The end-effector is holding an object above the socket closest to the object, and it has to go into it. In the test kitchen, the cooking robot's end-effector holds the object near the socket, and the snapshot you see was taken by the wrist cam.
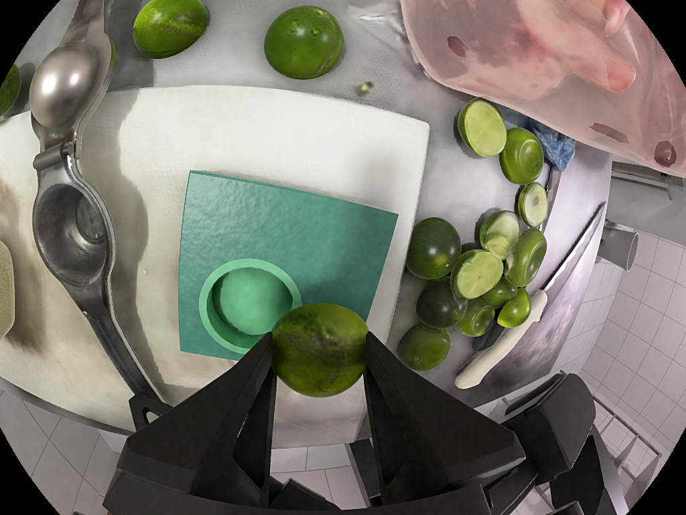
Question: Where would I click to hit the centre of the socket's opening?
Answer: (250, 311)
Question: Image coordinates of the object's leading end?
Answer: (319, 345)
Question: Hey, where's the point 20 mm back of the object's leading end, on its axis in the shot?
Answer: (322, 380)
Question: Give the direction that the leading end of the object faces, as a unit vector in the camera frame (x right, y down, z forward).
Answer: [-0.12, -0.40, 0.91]
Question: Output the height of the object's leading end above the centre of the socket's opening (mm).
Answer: 24.7 mm
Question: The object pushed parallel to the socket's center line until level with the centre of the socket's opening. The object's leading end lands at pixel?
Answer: (311, 317)
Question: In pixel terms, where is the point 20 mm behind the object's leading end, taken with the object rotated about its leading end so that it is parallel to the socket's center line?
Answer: (329, 376)
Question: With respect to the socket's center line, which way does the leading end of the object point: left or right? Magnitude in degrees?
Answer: right, 7°
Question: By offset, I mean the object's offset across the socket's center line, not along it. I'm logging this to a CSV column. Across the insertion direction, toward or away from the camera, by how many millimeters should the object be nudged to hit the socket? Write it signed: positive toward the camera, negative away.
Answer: 5.9
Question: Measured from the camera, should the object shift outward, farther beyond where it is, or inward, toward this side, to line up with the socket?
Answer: Inward
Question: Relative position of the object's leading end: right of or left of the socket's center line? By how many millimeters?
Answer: right, 31.3 mm
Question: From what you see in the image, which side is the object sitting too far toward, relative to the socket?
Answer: The right
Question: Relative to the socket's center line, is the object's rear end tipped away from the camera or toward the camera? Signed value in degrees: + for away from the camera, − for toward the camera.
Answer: 6
